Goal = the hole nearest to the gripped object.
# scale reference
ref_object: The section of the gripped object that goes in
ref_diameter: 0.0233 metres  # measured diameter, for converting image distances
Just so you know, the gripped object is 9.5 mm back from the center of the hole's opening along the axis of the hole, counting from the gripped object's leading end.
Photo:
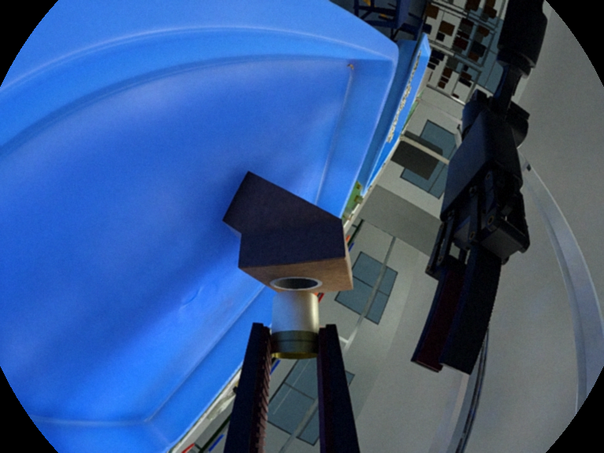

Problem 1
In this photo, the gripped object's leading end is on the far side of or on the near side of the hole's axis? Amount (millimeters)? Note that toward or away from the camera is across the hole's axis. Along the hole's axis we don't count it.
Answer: Unclear from this view: probably between 13.0 mm to the near side and 3.0 mm to the near side. A closer look or another angle would help.

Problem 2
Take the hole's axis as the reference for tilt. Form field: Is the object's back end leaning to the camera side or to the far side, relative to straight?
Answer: The back end leans 12° to the camera side.

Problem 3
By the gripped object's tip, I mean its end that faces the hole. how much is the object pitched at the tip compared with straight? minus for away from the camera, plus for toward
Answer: -12°
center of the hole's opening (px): (296, 284)
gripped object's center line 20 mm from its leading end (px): (295, 336)
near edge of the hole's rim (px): (296, 278)
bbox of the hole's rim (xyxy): [274, 278, 318, 289]
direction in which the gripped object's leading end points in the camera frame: [-0.01, -0.75, 0.66]
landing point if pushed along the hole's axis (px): (295, 281)
